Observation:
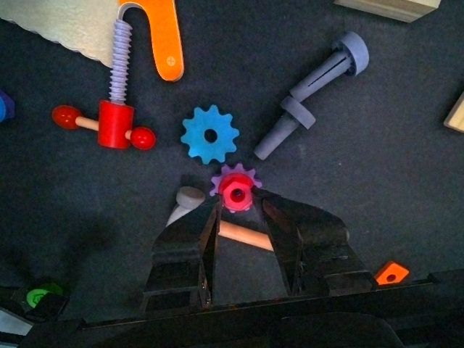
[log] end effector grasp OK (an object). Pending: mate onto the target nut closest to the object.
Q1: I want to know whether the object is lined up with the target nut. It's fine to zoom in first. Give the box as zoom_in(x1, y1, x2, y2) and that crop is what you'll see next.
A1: zoom_in(200, 140, 300, 240)
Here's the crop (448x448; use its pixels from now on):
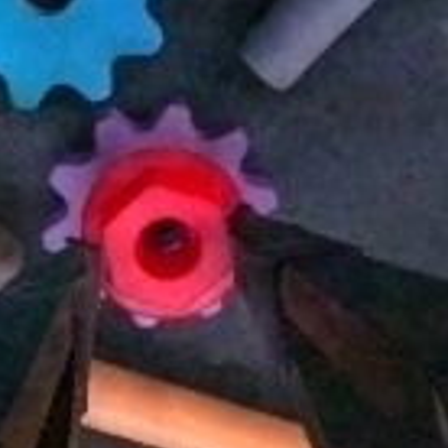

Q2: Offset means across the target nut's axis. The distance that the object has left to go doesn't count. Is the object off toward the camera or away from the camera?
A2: toward the camera

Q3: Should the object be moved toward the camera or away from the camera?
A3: away from the camera

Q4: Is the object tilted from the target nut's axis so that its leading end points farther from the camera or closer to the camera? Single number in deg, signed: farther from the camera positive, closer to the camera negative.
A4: 0
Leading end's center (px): [163, 224]
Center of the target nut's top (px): [167, 247]
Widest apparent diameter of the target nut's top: 165 px
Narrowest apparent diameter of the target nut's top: 151 px
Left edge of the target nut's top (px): [85, 260]
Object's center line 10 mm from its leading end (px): [166, 243]
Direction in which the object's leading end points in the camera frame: [-0.04, -0.29, 0.96]
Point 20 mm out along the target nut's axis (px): [174, 290]
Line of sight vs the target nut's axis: 24 degrees
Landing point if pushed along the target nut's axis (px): [163, 224]
